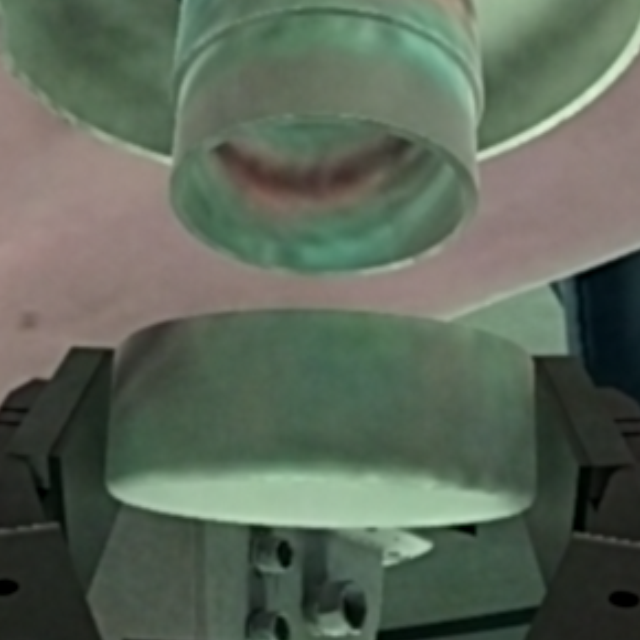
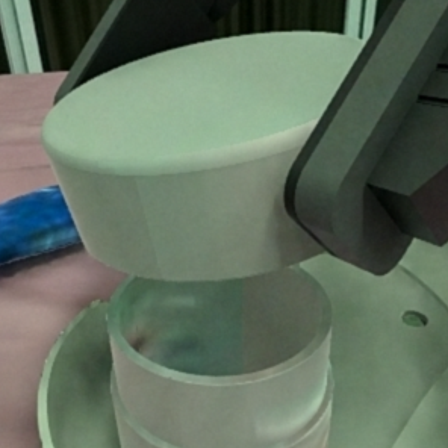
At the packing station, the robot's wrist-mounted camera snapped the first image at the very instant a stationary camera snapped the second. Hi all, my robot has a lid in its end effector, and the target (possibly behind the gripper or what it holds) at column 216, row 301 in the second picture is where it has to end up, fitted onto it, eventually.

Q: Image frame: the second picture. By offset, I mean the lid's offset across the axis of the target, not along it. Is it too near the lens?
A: No
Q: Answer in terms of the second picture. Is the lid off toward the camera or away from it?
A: away
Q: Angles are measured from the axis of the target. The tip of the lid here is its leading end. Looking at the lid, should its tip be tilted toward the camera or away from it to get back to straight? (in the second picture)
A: toward
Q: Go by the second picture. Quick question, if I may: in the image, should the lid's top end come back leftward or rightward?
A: It should come back 7° rightward.
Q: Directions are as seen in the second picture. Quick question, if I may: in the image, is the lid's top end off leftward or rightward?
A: It is off 7° leftward.
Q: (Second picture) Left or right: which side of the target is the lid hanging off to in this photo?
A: right
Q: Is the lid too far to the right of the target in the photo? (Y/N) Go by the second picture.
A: Y
